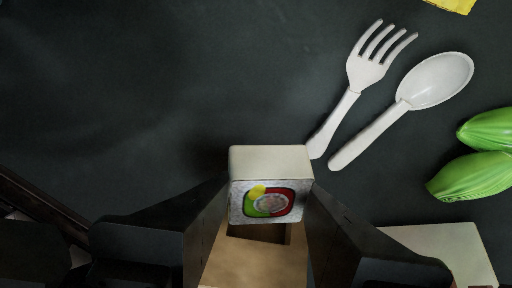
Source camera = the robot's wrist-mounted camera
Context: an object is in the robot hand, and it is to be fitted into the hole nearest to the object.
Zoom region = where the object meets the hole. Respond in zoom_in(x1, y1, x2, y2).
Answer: zoom_in(180, 120, 340, 280)
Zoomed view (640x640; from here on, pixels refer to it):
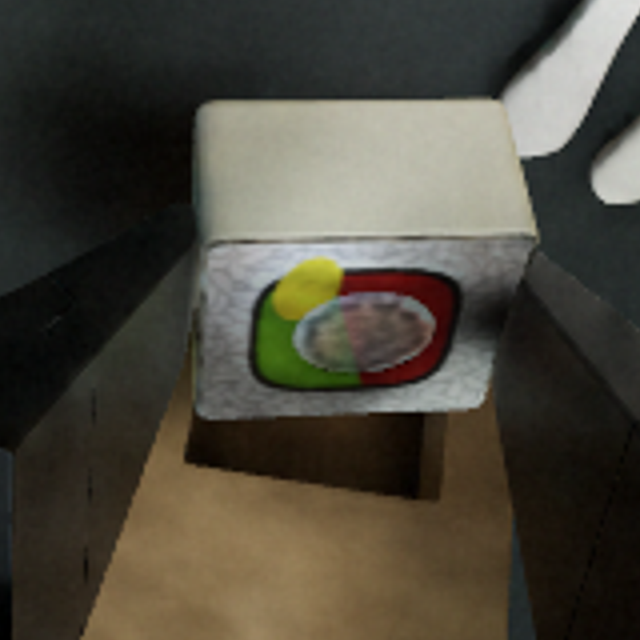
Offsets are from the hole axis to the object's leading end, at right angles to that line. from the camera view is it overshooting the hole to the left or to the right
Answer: to the left
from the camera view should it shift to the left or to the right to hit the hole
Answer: to the right
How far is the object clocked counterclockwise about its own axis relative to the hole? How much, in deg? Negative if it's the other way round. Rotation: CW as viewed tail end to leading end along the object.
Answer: 11
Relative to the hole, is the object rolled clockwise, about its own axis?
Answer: no
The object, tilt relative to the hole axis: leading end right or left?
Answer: right
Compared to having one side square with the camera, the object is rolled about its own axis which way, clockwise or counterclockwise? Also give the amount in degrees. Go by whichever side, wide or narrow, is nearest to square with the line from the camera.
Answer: 13° counterclockwise
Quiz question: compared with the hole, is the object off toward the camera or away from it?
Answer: Toward it
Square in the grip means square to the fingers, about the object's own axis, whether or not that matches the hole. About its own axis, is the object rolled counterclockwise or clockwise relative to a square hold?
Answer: counterclockwise
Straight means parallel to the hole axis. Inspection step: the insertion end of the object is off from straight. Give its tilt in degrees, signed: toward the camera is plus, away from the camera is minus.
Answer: 12°
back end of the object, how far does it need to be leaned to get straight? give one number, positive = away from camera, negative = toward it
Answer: -12°
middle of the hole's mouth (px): [320, 408]
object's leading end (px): [331, 344]
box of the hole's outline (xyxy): [182, 317, 451, 504]
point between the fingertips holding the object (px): [365, 251]
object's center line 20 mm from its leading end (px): [345, 252]
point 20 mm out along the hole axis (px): [337, 363]
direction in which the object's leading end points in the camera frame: [-0.07, 0.69, 0.72]
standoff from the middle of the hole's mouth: 32.2 mm
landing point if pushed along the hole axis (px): [304, 420]
